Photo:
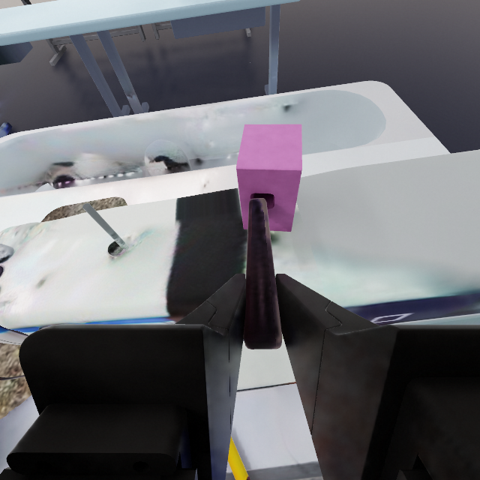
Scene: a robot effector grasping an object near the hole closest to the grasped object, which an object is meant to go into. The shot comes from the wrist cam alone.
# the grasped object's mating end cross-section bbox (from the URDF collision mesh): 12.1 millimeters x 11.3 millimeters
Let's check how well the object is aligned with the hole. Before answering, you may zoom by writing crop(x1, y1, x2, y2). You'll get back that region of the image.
crop(200, 160, 300, 260)
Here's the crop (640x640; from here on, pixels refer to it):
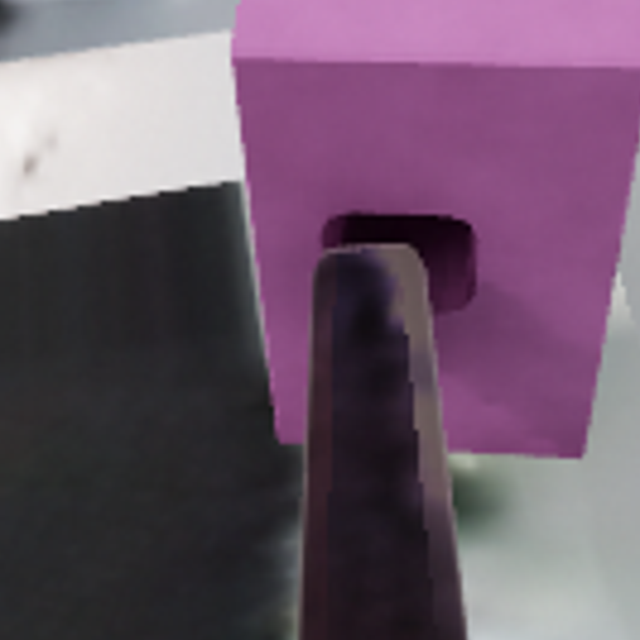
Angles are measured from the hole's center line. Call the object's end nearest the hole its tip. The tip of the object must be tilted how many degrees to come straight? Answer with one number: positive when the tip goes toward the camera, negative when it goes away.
+11°
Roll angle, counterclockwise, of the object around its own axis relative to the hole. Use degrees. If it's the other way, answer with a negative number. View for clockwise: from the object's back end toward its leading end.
3
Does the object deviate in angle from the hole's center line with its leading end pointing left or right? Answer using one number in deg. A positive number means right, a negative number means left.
-6
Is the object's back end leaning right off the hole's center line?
yes
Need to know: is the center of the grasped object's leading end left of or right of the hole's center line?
left
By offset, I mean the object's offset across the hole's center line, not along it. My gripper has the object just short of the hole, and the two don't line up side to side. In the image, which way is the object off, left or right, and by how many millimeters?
Left, 2.7 mm
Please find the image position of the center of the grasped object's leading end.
(369,280)
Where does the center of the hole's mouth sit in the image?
(398,264)
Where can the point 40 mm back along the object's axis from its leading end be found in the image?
(380,589)
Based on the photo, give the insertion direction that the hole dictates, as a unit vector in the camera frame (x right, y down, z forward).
[0.13, -0.84, 0.52]
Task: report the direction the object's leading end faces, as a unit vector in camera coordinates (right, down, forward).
[0.03, -0.73, 0.68]
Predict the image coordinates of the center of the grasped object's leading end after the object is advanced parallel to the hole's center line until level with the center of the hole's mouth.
(371,264)
